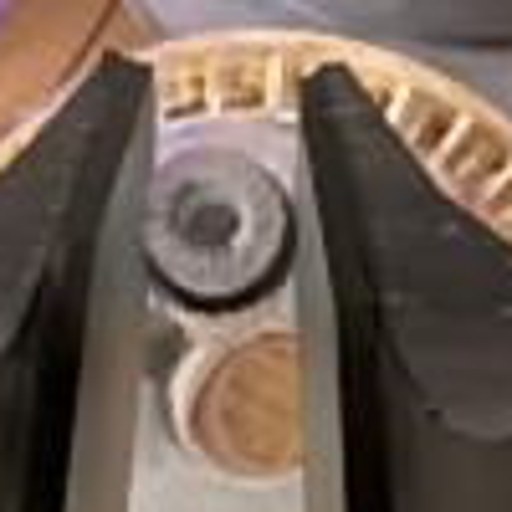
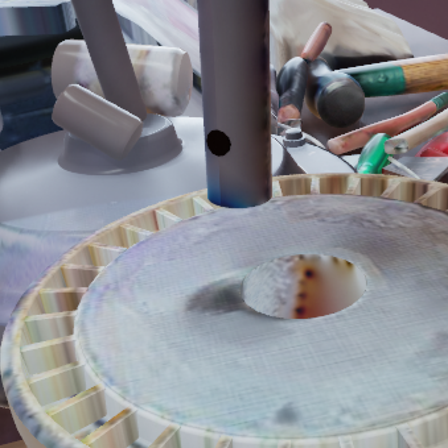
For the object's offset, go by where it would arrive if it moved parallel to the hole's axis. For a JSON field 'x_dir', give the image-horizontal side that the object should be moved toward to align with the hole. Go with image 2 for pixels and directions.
right

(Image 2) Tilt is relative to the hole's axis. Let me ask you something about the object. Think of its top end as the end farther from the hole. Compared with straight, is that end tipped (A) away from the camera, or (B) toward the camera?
A

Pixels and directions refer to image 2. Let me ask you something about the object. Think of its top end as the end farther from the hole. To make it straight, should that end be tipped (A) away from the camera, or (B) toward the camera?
B

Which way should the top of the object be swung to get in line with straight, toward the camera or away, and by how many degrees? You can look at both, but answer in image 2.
Toward the camera, 2°

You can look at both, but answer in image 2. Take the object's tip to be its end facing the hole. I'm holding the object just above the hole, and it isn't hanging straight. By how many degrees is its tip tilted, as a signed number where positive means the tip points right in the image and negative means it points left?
-4°

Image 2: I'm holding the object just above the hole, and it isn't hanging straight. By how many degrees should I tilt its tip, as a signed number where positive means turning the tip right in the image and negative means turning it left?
4°

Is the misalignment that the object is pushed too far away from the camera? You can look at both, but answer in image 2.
Yes

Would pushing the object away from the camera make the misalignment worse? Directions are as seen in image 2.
Yes

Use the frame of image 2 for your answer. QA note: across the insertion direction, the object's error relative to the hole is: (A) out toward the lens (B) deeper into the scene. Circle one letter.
B
